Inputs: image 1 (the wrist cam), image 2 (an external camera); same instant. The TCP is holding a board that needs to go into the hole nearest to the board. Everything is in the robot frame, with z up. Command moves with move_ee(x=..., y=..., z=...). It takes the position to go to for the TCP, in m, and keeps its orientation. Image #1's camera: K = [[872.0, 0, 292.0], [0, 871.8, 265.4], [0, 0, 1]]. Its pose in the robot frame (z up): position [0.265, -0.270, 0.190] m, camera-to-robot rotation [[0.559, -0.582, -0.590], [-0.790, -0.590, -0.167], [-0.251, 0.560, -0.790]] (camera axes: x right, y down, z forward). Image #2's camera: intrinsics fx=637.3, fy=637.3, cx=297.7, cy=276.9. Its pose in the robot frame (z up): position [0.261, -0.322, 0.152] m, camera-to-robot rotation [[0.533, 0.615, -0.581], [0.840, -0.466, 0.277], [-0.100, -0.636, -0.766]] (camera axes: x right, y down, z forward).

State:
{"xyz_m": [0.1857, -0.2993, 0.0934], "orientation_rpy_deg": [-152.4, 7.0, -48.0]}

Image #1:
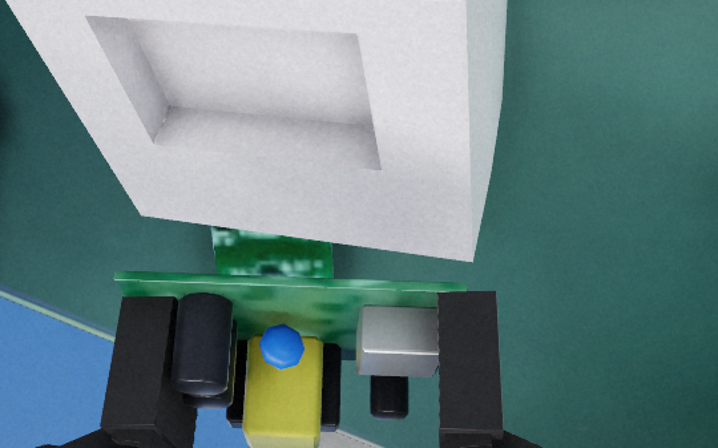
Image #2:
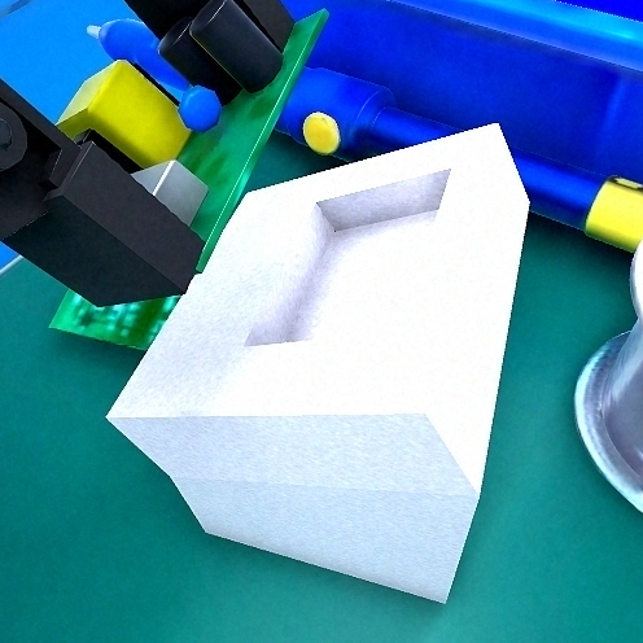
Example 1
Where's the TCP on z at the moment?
0.0934 m

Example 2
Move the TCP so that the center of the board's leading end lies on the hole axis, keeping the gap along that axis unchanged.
move_ee(x=0.1709, y=-0.2827, z=0.0911)
